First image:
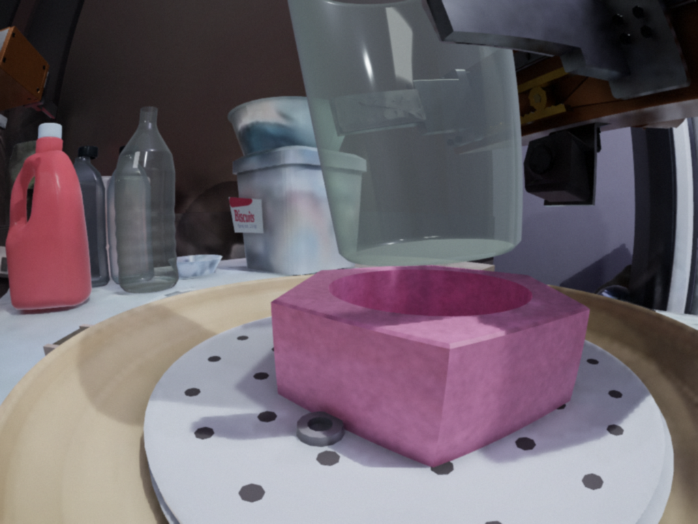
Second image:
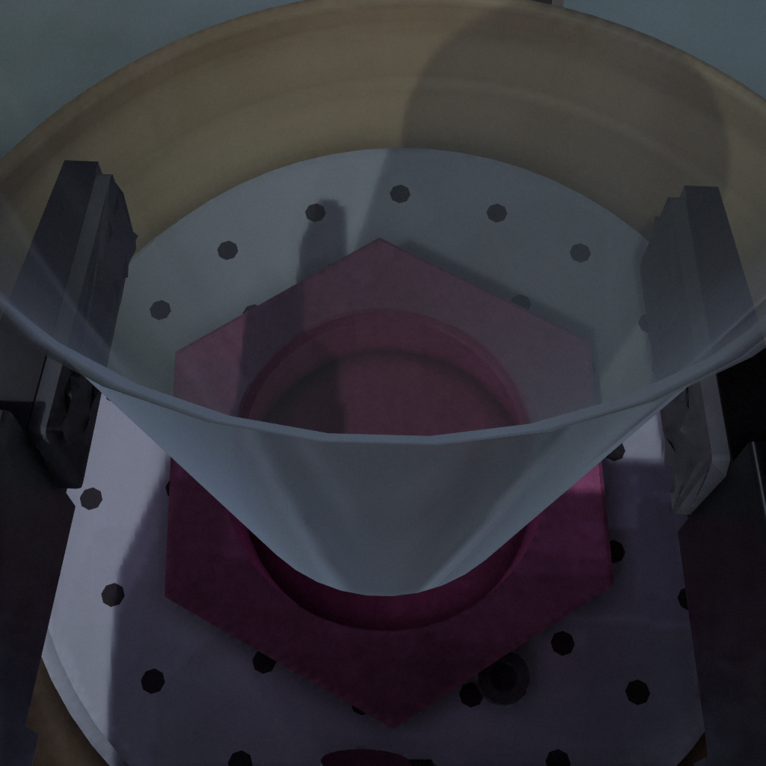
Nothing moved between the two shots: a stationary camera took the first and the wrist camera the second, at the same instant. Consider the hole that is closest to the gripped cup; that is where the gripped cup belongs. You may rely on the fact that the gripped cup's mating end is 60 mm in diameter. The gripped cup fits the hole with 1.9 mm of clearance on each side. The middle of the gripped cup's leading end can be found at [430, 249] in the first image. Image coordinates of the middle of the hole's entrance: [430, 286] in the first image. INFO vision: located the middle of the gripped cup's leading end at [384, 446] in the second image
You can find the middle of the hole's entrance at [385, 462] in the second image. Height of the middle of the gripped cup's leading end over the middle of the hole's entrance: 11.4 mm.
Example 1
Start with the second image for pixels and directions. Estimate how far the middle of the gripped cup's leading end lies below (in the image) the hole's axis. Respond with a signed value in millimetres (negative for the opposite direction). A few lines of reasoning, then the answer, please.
Leading end at [384, 446], hole at [385, 462]
Gap along the axis ≈ 11.4 mm
Pushed straight in, it lands at [384, 459]
Its miss has a component of 3.0 px up in the image
Scale that way ≈ 4.98 px/mm
Offset = 3.0 / 4.98 = 0.6 mm
=> -0.6
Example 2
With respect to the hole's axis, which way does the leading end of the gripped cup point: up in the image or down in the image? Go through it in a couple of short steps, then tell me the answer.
Leading end at [384, 446]
50 mm back along its center line: [385, 321]
If it were straight, that would be at [379, 358]
The difference has a component of 38.4 px up in the image
At about 7.03 px/mm, that's 38.4 / 7.03 = 5.5 mm
Its top leans asin(5.5 / 50) = 6° that way, so its leading end points down in the image
=> down
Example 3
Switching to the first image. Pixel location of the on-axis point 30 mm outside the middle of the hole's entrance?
[432, 189]
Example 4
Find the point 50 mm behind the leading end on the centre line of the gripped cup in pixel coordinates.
[412, 91]
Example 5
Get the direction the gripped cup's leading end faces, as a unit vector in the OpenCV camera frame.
[0.11, 0.98, 0.16]
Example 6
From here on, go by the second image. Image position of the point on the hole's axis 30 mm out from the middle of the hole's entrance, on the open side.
[383, 423]
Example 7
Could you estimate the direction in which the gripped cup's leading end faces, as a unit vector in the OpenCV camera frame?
[0.00, 0.40, 0.92]
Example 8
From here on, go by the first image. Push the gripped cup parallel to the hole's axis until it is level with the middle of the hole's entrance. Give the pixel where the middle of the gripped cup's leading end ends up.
[429, 286]
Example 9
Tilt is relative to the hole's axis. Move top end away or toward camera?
away
